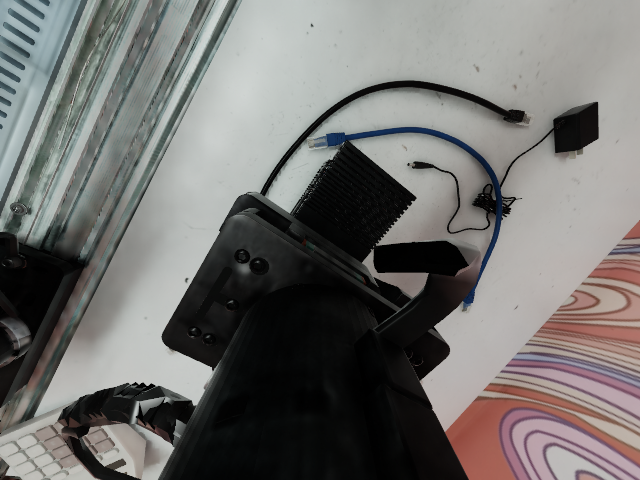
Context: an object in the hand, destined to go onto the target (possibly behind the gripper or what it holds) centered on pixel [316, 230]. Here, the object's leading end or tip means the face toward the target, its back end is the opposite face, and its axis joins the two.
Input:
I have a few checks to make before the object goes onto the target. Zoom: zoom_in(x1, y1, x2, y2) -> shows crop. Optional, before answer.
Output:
zoom_in(200, 100, 470, 370)
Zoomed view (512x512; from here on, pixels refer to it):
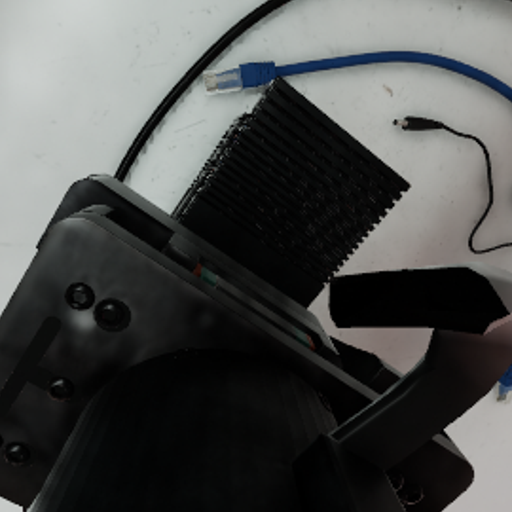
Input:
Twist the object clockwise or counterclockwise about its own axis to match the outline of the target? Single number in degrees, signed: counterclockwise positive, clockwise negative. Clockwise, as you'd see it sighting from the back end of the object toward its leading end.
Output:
0
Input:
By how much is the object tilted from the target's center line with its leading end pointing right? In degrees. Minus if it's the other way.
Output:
10
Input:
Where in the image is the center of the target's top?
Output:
(221, 247)
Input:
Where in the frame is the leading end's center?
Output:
(234, 260)
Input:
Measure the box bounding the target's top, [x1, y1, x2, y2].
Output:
[109, 110, 331, 362]
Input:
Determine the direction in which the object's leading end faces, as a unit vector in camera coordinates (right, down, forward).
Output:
[-0.02, -0.31, 0.95]
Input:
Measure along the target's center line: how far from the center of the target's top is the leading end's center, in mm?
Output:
Unclear from this far: about 33 to 56 mm. A closer look would help.
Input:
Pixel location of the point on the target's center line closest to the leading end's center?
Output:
(236, 267)
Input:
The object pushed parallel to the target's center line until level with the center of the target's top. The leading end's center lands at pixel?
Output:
(219, 241)
